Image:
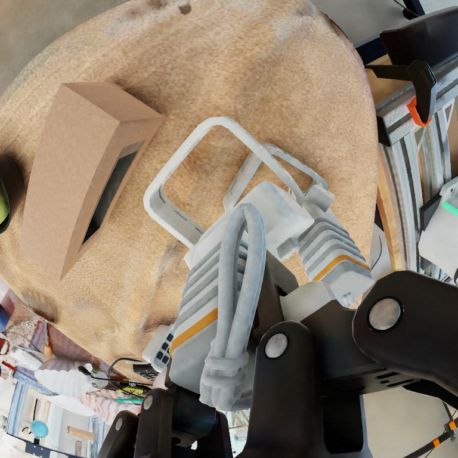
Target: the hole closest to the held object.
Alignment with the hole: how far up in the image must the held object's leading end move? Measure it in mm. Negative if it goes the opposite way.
-50.7
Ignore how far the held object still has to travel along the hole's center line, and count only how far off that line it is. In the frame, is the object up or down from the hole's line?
It's up from the line in the frame.
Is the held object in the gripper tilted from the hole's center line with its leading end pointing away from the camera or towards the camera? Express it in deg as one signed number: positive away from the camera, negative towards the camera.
-1
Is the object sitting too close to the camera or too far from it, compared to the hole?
Too close
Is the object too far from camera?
No
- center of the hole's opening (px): [106, 199]
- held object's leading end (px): [176, 154]
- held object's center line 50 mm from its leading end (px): [236, 206]
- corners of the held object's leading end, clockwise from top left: [205, 116], [212, 116], [156, 183], [141, 196]
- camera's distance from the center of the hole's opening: 17.6 cm
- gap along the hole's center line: 26.6 mm
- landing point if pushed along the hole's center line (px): [142, 130]
